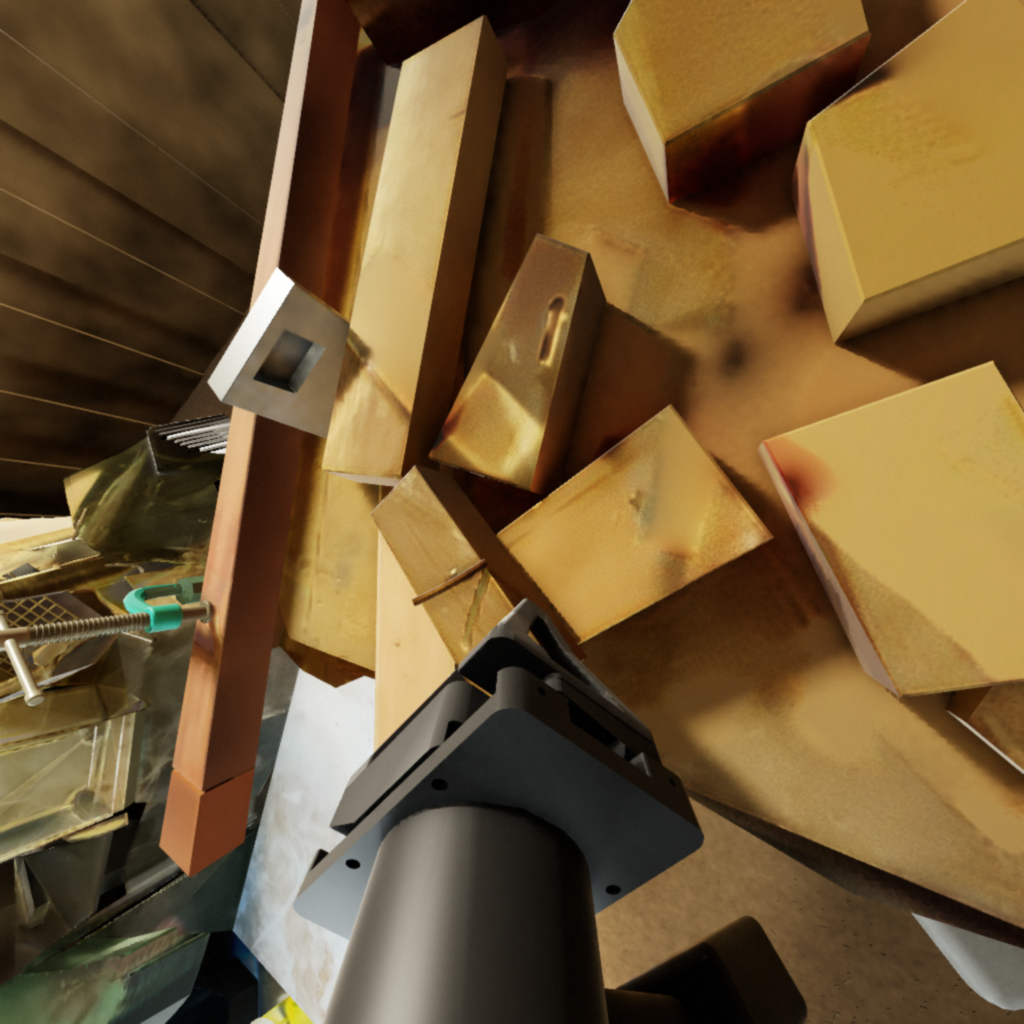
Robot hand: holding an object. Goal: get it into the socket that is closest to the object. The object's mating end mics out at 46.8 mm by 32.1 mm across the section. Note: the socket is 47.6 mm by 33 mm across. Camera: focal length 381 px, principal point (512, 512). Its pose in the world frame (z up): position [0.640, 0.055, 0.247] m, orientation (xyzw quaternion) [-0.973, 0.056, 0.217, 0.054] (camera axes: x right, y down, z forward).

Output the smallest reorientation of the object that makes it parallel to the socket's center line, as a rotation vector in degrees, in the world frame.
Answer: [4, 3, 7]

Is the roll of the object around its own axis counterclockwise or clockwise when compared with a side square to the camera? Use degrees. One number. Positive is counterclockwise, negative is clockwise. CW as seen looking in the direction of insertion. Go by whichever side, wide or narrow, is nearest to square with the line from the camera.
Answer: 27

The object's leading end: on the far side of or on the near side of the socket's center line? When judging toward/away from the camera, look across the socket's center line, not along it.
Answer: far side

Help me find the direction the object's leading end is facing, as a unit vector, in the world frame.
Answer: [-0.57, 0.82, -0.09]

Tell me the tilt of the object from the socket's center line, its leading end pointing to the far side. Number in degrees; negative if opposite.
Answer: 2

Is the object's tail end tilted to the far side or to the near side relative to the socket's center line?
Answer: near side

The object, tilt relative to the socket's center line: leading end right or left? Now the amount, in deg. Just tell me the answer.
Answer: right, 8°
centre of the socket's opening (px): (290, 363)
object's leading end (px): (411, 493)
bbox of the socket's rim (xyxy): [252, 329, 325, 393]
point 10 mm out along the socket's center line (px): (296, 369)
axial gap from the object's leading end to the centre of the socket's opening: 152.2 mm
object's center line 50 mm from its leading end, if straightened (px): (459, 546)
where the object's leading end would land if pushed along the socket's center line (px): (301, 371)
